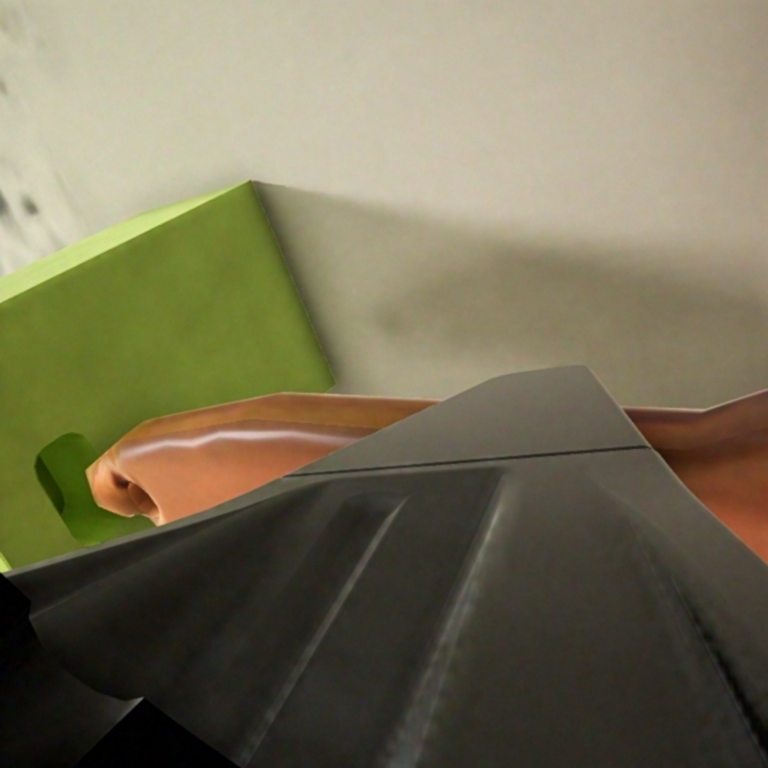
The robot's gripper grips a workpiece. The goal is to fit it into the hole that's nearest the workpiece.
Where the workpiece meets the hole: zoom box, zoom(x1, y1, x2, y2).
zoom(0, 250, 400, 650)
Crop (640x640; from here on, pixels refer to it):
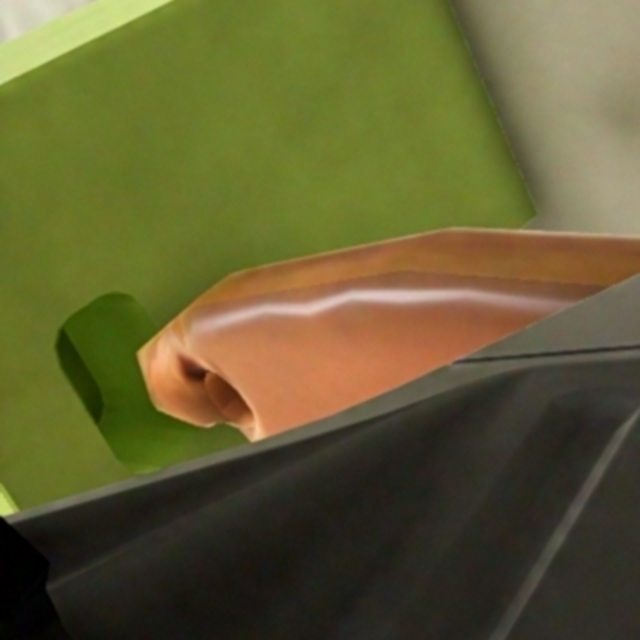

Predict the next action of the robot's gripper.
Move the workpiece 3.4 mm toward the bottom of the picture and 2.6 mm to the far side. Then push it straight in.

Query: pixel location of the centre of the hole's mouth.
[131, 383]

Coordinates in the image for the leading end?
[156, 357]

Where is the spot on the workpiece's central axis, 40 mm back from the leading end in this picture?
[383, 373]

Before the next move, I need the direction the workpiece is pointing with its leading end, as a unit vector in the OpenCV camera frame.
[-0.79, 0.03, 0.61]

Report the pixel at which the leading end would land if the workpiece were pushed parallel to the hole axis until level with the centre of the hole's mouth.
[116, 354]
